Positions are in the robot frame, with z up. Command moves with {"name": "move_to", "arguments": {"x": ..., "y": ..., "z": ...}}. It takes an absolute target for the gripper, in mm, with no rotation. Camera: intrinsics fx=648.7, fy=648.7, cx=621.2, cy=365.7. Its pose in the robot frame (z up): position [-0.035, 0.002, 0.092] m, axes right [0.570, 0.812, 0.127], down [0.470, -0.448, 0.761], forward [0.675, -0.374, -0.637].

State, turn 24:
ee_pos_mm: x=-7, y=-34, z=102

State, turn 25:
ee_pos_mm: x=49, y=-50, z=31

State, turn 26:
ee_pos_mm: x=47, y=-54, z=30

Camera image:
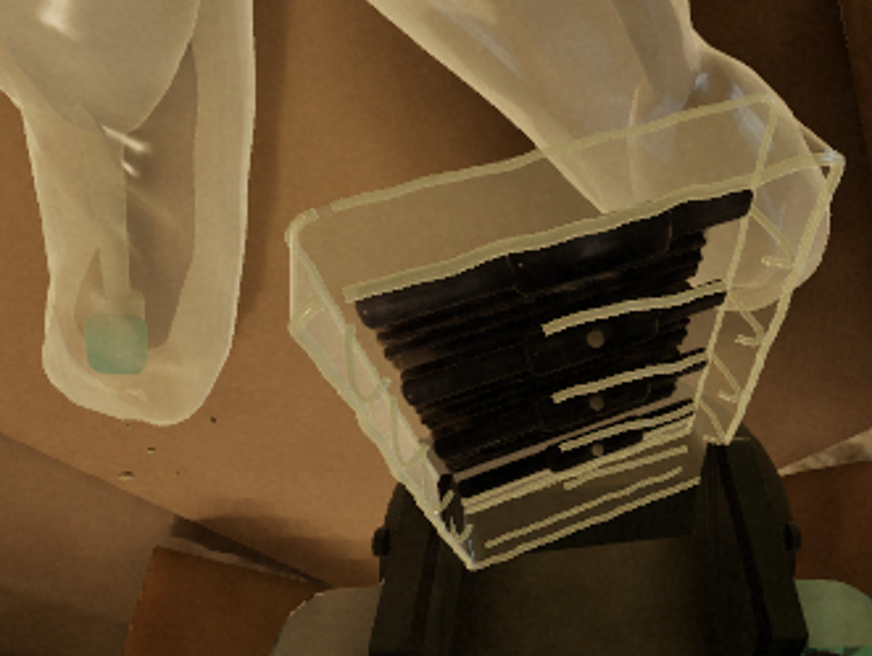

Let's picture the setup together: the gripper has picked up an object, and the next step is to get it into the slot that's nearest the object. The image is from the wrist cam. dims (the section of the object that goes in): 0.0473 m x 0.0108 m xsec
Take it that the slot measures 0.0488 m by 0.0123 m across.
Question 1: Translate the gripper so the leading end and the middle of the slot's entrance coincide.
{"name": "move_to", "arguments": {"x": 53, "y": -58, "z": 30}}
